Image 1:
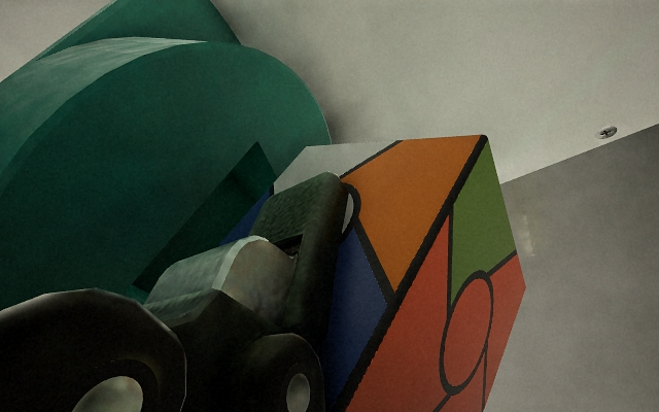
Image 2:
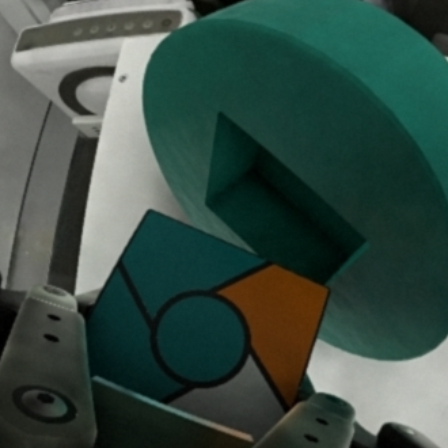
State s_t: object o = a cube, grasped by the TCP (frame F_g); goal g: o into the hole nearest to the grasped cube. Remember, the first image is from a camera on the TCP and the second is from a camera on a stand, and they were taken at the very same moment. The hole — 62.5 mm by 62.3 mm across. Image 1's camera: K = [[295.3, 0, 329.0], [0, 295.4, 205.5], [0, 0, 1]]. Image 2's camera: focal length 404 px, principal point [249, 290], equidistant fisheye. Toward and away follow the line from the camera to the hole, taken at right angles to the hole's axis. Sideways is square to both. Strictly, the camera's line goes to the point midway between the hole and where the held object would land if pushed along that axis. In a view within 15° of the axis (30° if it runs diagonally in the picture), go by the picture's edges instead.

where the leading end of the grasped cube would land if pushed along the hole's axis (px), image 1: [243, 236]
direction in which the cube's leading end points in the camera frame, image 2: [0.34, -0.84, 0.42]
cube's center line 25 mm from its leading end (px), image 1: [354, 284]

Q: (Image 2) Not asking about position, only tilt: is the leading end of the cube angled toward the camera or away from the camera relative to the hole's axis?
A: away

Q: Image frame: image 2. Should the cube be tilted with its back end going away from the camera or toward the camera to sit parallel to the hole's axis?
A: away

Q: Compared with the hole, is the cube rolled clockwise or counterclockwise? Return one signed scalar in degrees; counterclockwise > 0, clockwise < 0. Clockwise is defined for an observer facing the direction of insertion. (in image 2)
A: -0.8

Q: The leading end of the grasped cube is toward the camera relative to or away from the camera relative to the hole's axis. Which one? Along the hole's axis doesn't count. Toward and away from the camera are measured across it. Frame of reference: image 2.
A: away
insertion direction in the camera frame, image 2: [0.68, -0.66, 0.32]
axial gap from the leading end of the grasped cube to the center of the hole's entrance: 28.2 mm
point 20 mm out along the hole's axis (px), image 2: [231, 253]
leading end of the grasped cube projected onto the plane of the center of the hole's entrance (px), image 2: [278, 234]

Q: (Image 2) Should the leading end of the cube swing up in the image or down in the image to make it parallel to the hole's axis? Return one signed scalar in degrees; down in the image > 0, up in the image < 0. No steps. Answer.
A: +21.1

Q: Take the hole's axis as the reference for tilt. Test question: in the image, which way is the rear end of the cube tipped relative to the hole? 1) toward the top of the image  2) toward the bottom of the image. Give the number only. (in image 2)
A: 2
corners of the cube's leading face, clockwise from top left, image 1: [305, 144], [376, 246], [299, 370], [176, 289]
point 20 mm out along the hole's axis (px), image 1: [282, 270]
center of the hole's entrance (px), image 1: [243, 251]
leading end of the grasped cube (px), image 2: [224, 283]
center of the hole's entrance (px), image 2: [270, 219]
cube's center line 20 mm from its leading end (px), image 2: [201, 335]
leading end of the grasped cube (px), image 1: [302, 262]

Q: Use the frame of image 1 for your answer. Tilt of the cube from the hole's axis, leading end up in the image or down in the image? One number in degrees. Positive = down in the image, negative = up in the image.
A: +0.5

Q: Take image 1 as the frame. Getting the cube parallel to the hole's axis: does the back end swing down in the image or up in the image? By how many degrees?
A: 0.5° down
